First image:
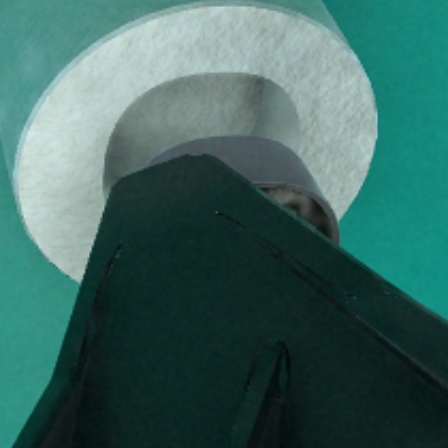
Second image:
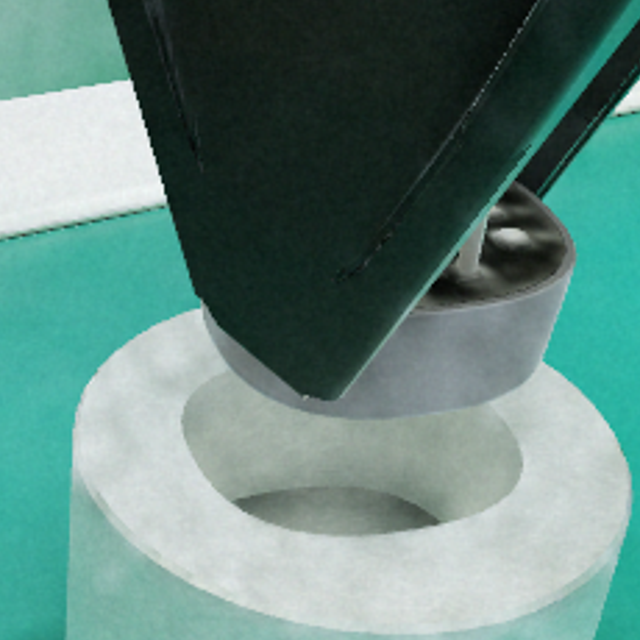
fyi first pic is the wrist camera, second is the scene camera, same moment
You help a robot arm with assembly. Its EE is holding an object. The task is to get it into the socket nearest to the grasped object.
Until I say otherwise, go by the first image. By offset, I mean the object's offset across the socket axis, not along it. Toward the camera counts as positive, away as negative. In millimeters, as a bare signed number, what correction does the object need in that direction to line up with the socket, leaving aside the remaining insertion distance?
-1.7
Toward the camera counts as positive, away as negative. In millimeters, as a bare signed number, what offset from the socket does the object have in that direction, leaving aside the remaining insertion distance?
1.7
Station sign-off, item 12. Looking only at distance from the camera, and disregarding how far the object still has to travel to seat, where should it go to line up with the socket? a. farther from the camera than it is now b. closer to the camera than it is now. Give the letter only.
a
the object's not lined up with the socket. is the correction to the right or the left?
to the right
